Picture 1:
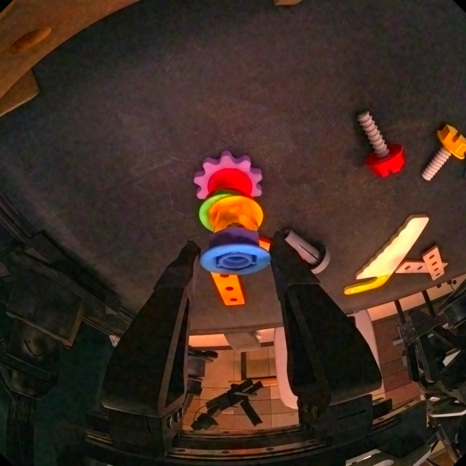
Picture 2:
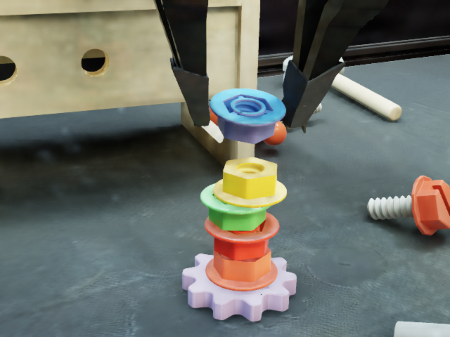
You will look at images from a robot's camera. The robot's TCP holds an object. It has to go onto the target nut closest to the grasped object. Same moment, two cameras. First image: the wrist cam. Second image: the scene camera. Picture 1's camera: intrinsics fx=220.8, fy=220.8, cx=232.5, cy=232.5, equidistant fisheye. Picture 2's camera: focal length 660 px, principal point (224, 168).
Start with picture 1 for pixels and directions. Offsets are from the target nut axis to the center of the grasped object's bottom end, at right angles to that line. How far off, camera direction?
9.6 mm too close to the camera.
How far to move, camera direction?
9.6 mm away from the camera.
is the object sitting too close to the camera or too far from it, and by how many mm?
too close to the camera, 9.6 mm
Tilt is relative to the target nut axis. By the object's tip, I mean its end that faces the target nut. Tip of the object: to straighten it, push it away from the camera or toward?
Away
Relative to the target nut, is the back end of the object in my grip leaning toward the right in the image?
Yes
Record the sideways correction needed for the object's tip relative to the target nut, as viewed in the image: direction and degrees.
Right, 2°
